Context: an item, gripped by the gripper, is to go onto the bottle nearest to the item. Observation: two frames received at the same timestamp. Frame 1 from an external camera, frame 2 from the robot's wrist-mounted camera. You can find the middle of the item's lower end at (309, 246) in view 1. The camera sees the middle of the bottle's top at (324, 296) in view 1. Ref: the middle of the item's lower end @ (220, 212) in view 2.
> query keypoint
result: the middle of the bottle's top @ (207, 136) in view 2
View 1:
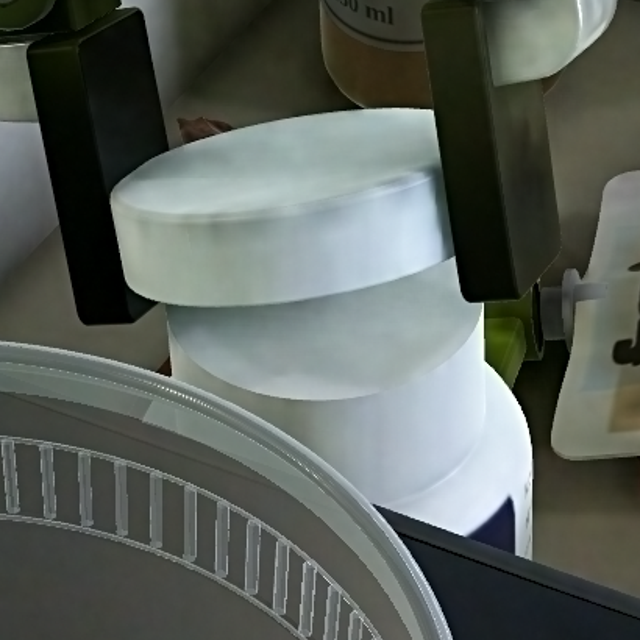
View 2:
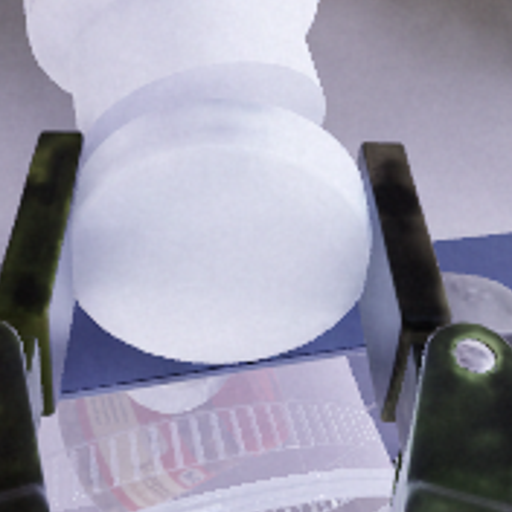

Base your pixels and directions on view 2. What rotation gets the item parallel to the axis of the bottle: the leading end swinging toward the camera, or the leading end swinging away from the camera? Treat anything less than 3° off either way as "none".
Toward

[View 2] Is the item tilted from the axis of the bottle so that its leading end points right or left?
Right

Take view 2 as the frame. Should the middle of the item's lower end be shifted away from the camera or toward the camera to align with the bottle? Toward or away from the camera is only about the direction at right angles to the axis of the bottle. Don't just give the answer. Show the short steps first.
View 2: leading end at (220, 212), bottle at (207, 136)
View 1: leading end at (309, 246), bottle at (324, 296)
Let g be the gap along the axis, d the offset away from view 2's camera, and s the offset to the right in view 2
s ≈ -0.9 mm
In view 2 it looks 12.2 mm out along the axis: 0.86 g + 0.51 d = 12.2
In view 1 it looks 6.3 mm out along the axis: 0.79 g - 0.61 d - 0.09 s = 6.3
Solving: g = 11.4 mm, d = 4.6 mm
Final answer: Toward

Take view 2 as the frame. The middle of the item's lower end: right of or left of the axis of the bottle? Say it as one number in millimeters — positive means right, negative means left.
-0.9

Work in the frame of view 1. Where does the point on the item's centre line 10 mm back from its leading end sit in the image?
(296, 170)

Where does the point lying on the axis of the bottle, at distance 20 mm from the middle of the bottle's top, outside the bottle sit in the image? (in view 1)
(318, 170)

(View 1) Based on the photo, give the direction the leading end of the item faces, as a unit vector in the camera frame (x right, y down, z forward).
[0.17, 0.95, 0.27]

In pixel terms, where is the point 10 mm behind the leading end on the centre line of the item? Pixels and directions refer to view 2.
(220, 259)

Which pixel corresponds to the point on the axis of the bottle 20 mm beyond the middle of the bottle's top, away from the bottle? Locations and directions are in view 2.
(235, 247)

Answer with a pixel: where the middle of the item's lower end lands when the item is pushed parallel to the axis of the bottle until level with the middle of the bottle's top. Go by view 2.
(205, 151)

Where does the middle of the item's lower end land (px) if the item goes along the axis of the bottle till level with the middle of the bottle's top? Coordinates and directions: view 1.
(313, 318)

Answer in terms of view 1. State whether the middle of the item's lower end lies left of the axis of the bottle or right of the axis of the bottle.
Left

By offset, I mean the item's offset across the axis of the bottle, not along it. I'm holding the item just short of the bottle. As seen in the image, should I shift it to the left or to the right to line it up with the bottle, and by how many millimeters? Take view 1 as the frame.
To the right, 1.5 mm

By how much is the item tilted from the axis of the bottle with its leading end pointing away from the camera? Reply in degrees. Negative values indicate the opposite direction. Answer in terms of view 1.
-22
